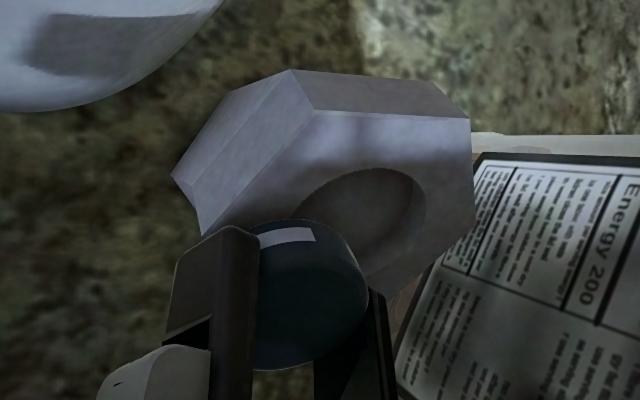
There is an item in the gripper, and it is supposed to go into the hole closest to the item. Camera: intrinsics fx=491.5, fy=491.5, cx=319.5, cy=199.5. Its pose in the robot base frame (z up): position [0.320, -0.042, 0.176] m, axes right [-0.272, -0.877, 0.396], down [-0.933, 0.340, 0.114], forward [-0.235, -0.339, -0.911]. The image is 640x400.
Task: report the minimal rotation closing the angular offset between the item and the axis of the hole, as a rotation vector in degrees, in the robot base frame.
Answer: [1, -3, 1]
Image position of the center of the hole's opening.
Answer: (356, 231)
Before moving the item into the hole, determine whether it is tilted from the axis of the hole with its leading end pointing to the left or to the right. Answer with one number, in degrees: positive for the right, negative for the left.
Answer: 1
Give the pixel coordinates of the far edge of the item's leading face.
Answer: (301, 320)
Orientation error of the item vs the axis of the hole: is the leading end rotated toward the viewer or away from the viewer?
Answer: Away
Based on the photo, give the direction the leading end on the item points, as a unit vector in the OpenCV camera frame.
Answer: [-0.28, -0.59, 0.76]
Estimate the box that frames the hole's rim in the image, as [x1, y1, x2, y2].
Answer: [281, 168, 426, 283]
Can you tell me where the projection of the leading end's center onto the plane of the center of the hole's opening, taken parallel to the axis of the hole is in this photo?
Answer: (274, 266)
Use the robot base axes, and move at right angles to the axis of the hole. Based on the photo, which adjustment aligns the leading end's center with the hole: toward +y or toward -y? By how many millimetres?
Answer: -y, 21.9 mm
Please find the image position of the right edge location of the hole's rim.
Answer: (426, 200)
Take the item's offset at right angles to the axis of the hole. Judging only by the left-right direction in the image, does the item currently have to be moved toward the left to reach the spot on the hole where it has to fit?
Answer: No
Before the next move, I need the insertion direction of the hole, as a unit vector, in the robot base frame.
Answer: [0.50, -0.19, -0.84]
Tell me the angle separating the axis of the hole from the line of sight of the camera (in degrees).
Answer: 50°
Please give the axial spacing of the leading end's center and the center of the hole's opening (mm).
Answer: 4.2 mm
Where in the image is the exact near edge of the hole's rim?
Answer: (338, 176)
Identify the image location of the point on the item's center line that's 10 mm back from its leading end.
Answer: (288, 308)
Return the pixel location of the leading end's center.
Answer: (278, 278)
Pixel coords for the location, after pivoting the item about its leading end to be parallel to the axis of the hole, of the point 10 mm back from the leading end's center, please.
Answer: (289, 309)
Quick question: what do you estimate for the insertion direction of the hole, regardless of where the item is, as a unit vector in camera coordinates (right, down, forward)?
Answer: [-0.31, -0.63, 0.71]
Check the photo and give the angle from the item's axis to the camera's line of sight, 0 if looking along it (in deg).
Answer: 48°
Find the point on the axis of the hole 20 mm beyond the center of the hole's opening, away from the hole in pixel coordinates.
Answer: (387, 289)
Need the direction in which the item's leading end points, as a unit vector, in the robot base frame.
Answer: [0.45, -0.21, -0.87]
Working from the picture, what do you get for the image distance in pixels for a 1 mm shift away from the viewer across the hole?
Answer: 2.5
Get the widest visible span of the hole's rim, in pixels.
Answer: 156 px
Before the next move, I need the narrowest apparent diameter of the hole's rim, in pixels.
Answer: 101 px
